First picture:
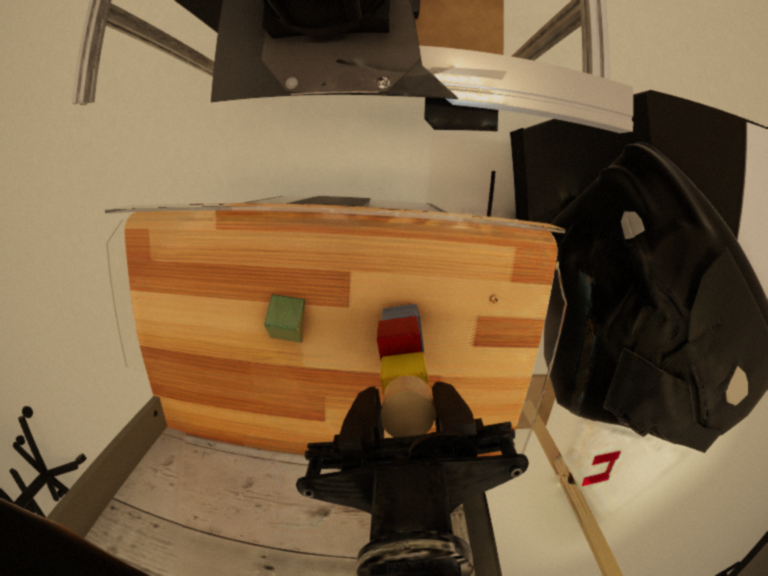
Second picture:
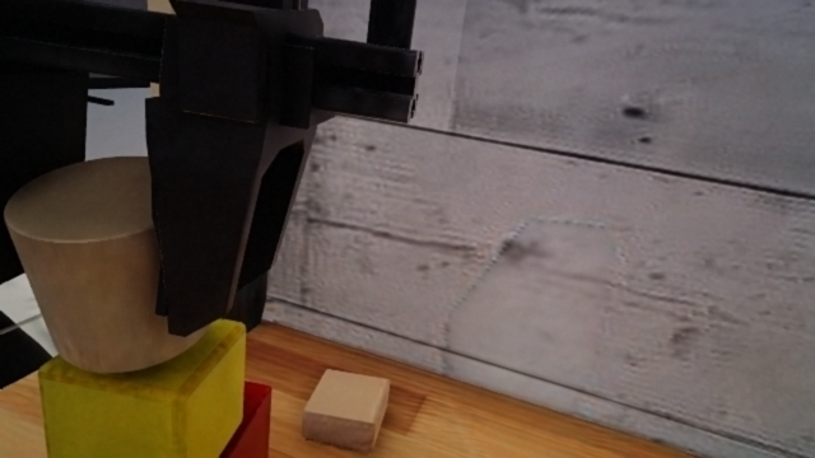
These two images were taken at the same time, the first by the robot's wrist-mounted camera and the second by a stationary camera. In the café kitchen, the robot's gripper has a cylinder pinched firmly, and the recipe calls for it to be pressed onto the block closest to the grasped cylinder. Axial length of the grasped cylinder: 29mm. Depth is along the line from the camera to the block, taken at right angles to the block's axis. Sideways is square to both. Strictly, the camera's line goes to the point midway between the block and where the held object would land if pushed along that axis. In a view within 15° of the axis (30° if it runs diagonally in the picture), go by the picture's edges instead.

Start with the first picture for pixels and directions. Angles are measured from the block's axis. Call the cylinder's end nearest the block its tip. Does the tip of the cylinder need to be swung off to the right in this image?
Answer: No.
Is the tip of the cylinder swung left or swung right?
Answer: It's swung right.
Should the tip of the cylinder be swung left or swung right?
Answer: It should be swung left.
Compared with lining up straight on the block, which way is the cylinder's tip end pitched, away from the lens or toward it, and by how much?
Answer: Away from the lens, 14°
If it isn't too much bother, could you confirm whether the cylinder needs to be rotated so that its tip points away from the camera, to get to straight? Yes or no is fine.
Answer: No
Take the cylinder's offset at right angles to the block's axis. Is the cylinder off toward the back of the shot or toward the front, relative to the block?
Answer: Toward the front
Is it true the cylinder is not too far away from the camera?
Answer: Yes
